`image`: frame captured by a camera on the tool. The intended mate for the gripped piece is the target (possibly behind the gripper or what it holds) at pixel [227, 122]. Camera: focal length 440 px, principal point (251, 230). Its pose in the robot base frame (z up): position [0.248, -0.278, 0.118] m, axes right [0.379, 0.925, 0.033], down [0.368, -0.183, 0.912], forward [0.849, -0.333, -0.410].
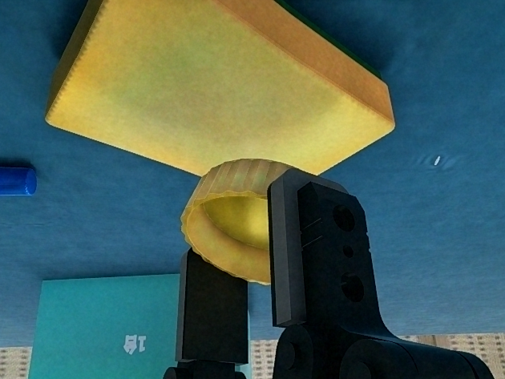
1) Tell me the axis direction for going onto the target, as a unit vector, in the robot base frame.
[0.00, 0.00, -1.00]

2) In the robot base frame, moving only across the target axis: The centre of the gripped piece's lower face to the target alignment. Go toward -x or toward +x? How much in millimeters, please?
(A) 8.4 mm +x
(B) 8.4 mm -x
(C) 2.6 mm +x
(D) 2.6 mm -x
B

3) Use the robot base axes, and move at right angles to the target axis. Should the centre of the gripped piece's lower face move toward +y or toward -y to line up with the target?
-y

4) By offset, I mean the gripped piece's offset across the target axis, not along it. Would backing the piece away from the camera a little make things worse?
Yes

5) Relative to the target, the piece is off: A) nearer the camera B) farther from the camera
B

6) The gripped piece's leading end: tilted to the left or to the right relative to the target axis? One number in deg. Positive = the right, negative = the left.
15.0

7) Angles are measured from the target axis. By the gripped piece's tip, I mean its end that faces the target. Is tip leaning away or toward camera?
away

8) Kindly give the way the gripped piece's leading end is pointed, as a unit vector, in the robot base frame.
[0.27, 0.17, -0.95]

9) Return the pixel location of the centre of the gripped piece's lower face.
(268, 208)

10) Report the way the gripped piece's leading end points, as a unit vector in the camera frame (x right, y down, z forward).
[0.23, -0.79, 0.56]

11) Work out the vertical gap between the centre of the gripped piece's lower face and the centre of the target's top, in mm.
29.9 mm

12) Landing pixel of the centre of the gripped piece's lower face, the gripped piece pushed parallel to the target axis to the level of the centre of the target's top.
(263, 129)
